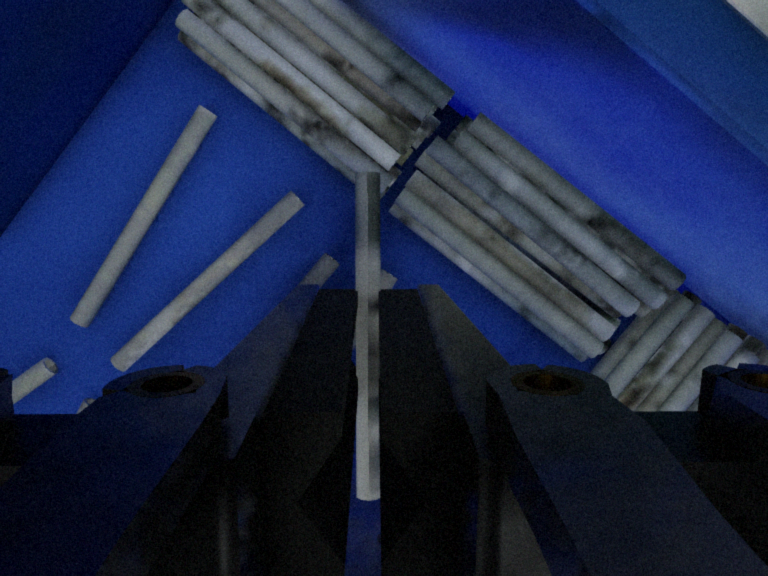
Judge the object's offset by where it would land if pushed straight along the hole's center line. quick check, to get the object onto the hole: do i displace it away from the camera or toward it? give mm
toward the camera, 4.4 mm

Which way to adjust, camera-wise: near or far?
Near.

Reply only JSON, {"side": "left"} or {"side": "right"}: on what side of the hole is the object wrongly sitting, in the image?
{"side": "left"}

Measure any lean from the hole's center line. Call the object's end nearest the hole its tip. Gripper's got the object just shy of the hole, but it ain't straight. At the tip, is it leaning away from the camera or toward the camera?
Toward

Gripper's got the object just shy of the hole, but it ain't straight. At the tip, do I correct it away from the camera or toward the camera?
Away

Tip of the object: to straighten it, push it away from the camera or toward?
Away
